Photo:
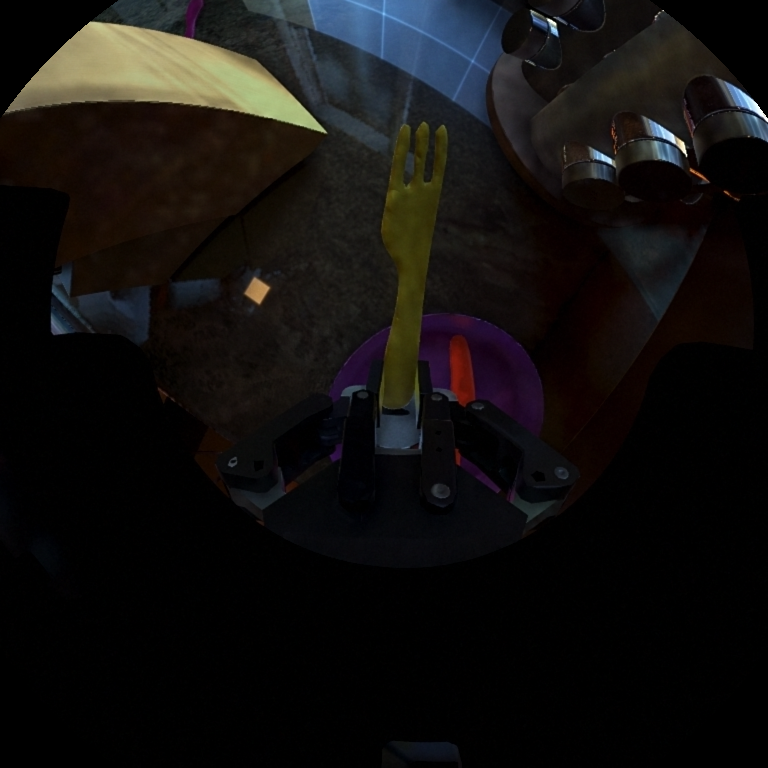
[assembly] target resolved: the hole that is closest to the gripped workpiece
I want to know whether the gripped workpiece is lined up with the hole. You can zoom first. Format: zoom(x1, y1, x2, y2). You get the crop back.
zoom(330, 320, 460, 450)
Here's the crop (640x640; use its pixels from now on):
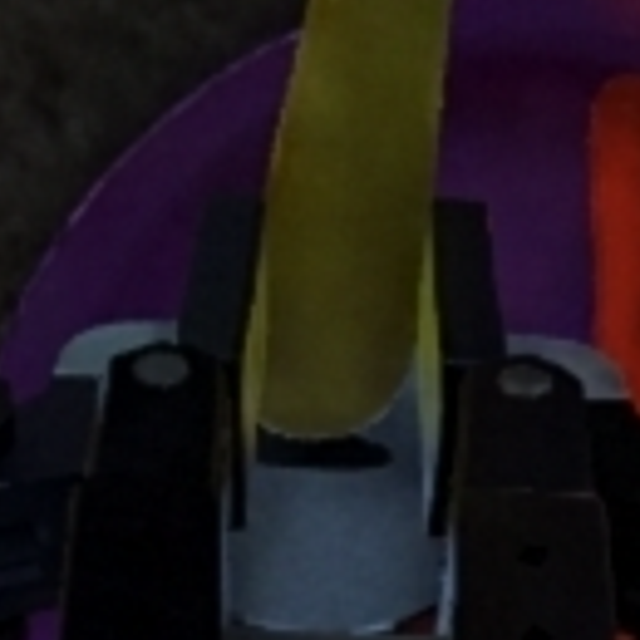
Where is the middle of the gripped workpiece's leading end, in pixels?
(314, 434)
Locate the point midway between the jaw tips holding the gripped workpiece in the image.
(338, 275)
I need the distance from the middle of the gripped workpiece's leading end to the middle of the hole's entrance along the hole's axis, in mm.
3 mm
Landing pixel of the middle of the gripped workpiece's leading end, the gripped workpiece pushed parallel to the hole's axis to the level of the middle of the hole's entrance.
(310, 449)
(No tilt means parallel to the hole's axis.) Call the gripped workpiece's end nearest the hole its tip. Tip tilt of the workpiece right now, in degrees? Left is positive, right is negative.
-6°
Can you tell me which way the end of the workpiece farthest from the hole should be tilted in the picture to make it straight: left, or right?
Right
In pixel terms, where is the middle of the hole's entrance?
(305, 450)
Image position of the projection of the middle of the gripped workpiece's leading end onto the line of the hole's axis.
(309, 435)
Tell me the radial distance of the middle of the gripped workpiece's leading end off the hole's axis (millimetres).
1 mm
